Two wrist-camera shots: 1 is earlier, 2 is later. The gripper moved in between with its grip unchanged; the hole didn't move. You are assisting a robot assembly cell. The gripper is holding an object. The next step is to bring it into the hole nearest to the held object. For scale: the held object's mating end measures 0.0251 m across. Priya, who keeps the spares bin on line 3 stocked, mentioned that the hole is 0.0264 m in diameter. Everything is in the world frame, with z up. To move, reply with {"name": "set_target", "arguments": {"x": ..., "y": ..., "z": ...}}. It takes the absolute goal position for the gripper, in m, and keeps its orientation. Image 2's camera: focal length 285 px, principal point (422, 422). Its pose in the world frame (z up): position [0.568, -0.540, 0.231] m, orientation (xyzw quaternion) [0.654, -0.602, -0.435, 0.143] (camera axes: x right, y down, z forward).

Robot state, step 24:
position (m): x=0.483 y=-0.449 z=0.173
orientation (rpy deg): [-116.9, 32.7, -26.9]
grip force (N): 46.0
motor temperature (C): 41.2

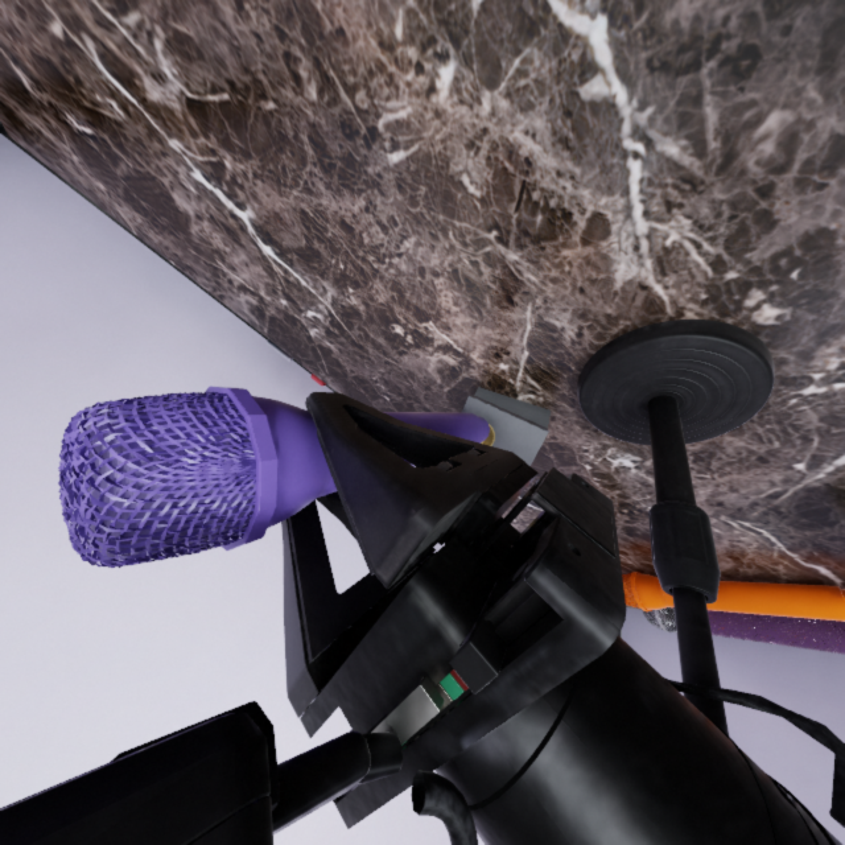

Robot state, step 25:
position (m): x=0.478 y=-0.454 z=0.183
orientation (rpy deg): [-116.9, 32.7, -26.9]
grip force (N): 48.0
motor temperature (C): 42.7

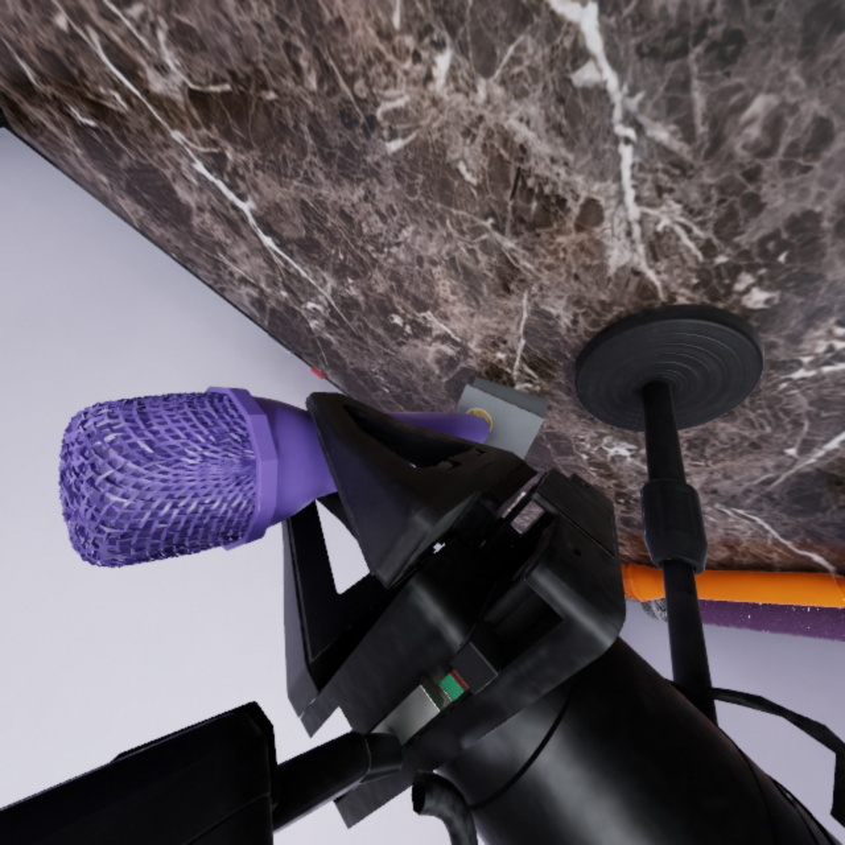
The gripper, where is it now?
x=0.478 y=-0.454 z=0.183
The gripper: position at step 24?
x=0.483 y=-0.449 z=0.173
